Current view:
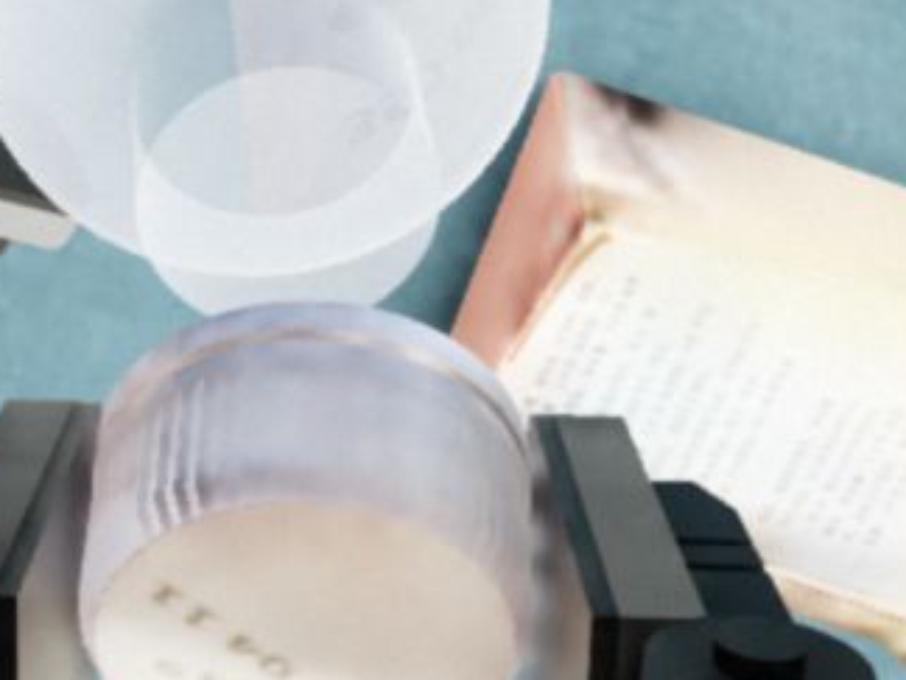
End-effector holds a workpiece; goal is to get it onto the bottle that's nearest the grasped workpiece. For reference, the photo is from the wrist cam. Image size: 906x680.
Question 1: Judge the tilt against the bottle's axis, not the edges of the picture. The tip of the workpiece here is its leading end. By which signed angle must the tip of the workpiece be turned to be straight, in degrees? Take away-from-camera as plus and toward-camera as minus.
+7°
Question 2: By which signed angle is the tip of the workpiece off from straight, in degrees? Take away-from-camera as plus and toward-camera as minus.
-7°
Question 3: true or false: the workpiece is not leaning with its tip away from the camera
true
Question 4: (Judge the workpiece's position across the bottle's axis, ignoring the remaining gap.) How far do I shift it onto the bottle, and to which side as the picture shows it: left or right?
1.9 mm to the right
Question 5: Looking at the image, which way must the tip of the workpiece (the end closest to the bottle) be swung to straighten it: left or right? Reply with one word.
left
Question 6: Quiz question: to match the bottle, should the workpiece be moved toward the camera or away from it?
Toward it
